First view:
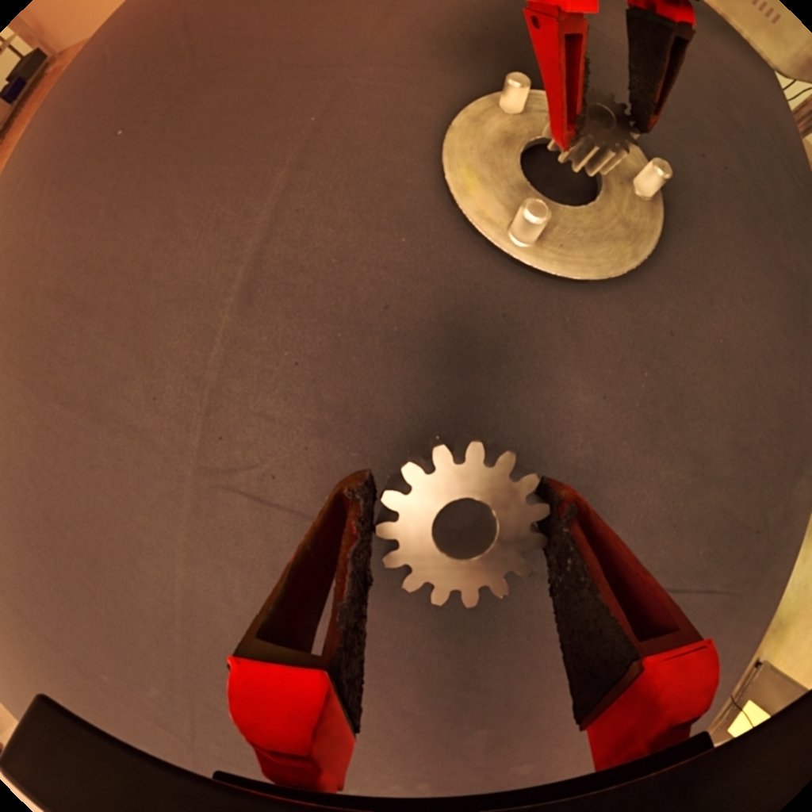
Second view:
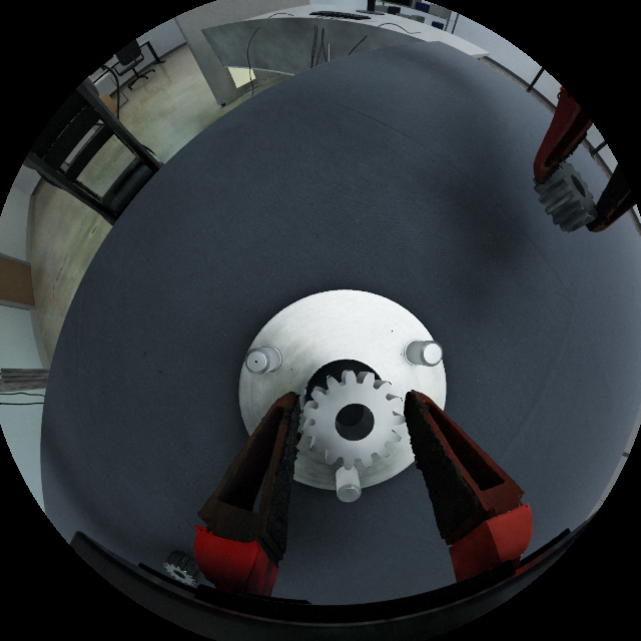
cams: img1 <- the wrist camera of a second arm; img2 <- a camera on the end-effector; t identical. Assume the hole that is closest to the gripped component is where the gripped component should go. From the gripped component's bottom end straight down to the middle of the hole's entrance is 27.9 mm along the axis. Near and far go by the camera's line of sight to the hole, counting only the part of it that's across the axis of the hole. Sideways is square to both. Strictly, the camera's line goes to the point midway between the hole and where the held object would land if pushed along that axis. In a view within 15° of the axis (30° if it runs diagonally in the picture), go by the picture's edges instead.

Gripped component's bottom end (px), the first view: [580, 141]
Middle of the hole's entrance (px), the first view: [562, 169]
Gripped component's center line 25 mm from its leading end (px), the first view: [601, 115]
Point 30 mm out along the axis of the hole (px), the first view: [581, 138]
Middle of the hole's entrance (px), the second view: [345, 399]
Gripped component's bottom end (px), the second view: [348, 411]
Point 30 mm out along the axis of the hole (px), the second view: [349, 414]
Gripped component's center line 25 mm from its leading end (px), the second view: [354, 422]
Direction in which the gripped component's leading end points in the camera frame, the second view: [0.02, 0.22, 0.98]
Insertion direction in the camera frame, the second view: [0.04, 0.10, 0.99]
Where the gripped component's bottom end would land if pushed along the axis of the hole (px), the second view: [345, 399]
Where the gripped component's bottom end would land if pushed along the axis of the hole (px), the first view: [563, 169]
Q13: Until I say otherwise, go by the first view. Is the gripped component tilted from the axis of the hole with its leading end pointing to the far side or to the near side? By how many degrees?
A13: Far side, 4.4°
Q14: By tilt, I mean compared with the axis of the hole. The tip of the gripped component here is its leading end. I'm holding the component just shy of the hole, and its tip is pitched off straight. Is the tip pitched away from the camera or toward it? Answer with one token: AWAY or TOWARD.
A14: AWAY
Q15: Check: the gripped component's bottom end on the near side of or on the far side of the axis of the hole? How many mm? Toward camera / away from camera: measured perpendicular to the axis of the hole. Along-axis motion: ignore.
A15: Near side, 0.2 mm
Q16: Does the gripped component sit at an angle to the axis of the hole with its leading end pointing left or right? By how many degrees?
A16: Left, 5.3°
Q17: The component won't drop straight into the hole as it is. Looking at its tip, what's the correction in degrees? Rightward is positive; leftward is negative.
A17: +5.3°
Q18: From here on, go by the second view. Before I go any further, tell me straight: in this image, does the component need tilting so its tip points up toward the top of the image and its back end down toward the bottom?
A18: Yes
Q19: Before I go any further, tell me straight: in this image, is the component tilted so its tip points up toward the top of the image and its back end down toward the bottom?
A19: No
